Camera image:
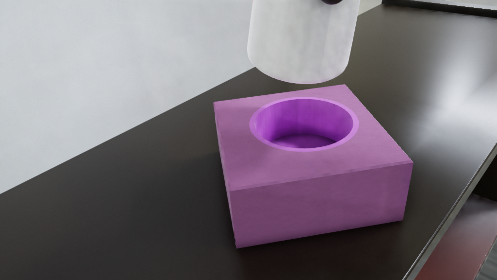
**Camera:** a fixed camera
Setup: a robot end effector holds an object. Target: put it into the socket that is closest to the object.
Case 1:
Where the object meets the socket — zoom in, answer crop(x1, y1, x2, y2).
crop(170, 0, 430, 260)
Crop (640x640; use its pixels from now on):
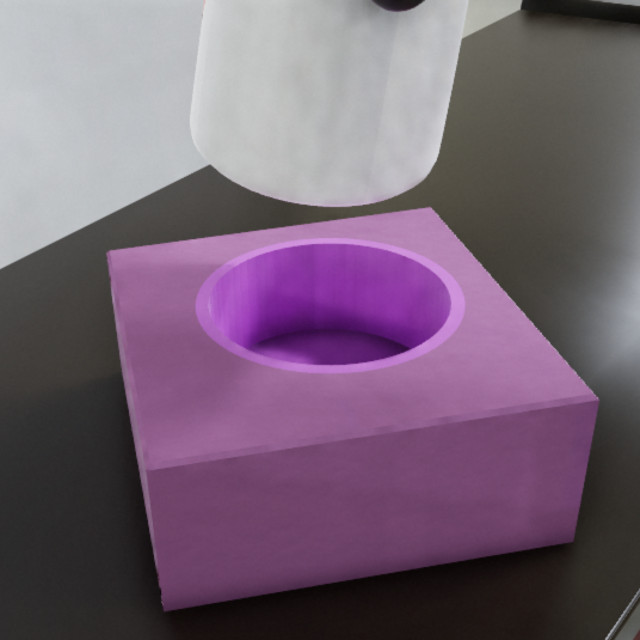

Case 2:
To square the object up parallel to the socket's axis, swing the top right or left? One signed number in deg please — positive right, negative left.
-9

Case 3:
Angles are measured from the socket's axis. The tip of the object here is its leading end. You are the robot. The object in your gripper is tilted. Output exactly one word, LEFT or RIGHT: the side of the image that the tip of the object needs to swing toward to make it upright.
RIGHT

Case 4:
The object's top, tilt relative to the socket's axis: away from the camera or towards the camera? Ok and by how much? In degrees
towards, 8°

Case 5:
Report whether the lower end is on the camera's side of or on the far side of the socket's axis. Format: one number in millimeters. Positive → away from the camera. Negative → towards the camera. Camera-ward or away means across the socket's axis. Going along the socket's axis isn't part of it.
5

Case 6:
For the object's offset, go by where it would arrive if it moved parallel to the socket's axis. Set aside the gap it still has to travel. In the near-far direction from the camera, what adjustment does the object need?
Move it nearer the camera.

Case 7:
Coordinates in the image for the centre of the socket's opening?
[327, 298]

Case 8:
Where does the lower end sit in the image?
[311, 145]

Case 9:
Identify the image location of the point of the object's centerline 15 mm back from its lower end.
[328, 43]

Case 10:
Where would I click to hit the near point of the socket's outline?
[328, 365]

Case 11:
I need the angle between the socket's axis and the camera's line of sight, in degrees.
60°

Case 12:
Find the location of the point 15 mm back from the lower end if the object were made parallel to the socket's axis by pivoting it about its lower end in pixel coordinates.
[310, 37]

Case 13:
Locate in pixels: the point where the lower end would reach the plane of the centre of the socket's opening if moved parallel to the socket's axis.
[312, 280]

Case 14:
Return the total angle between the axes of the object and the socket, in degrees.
11°
